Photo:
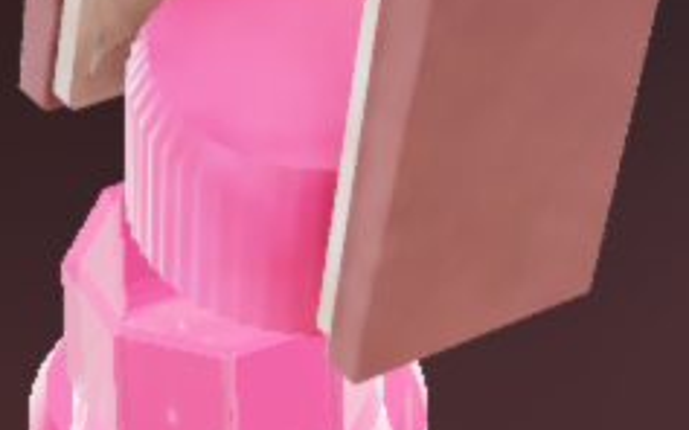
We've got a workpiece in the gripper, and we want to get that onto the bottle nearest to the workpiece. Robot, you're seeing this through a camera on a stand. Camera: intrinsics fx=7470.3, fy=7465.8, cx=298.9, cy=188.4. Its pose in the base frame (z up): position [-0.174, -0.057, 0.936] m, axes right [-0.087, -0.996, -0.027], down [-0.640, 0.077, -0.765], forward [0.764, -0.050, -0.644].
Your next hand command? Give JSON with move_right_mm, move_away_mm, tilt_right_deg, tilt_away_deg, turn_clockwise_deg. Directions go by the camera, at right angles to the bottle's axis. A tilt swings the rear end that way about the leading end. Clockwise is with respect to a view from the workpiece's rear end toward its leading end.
{"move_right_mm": -7.9, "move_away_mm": 1.6, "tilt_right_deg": -2, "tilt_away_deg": 3, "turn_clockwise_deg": 0}
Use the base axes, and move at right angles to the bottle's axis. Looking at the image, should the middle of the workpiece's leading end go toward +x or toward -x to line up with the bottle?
+x
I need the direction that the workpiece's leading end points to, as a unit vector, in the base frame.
[0.06, 0.04, -1.00]
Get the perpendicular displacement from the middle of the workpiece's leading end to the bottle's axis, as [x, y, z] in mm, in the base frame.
[2.0, 7.8, 0.0]
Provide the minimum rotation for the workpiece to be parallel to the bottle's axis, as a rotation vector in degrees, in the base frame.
[-2, 3, 0]
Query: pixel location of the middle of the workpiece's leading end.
[320, 202]
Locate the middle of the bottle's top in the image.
[221, 254]
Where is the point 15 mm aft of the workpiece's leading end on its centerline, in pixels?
[324, 59]
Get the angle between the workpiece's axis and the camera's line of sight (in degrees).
46.9°
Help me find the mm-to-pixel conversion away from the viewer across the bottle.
8.3
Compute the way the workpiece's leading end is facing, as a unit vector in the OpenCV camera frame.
[-0.02, 0.73, 0.68]
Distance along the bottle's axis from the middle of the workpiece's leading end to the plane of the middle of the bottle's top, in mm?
6.4 mm
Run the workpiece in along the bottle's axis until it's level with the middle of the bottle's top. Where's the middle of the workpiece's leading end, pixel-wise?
[322, 263]
